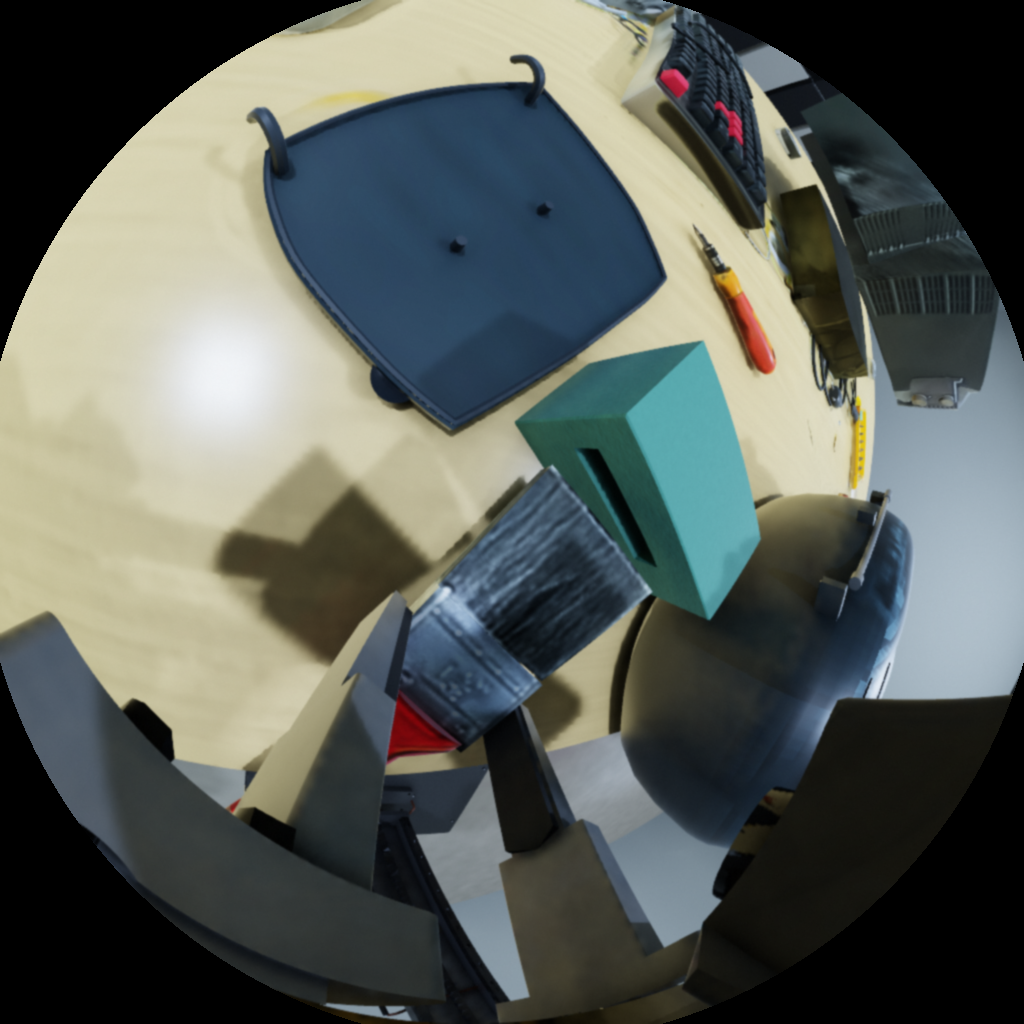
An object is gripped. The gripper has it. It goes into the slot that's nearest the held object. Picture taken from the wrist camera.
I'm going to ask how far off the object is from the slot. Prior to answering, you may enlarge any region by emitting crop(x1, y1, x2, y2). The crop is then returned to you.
crop(220, 340, 810, 930)
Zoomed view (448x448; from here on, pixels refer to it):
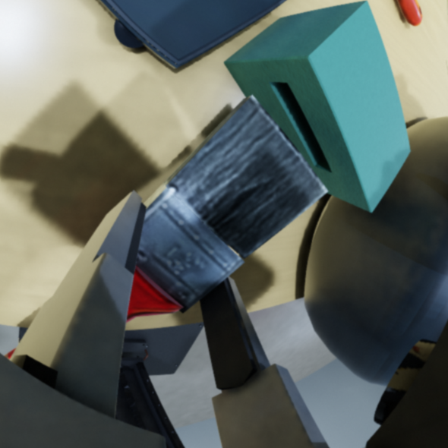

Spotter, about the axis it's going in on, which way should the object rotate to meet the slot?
Clockwise

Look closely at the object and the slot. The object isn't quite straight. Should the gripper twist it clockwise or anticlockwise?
clockwise

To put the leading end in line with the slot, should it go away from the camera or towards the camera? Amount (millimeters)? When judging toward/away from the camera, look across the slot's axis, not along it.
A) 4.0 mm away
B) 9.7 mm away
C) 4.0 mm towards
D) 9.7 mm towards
B

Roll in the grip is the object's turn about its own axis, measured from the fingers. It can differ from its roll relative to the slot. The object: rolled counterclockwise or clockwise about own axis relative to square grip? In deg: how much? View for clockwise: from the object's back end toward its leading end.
4° counterclockwise

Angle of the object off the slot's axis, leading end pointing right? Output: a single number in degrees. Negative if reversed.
1

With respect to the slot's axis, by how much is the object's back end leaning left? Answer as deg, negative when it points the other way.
1
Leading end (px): [288, 145]
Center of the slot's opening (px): [303, 130]
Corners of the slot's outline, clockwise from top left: [268, 81], [287, 82], [332, 173], [314, 166]
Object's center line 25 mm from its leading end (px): [241, 193]
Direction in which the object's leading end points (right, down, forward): [0.72, -0.66, 0.23]
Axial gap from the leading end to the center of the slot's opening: 13.7 mm
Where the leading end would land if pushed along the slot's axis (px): [310, 122]
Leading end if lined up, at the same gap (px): [283, 152]
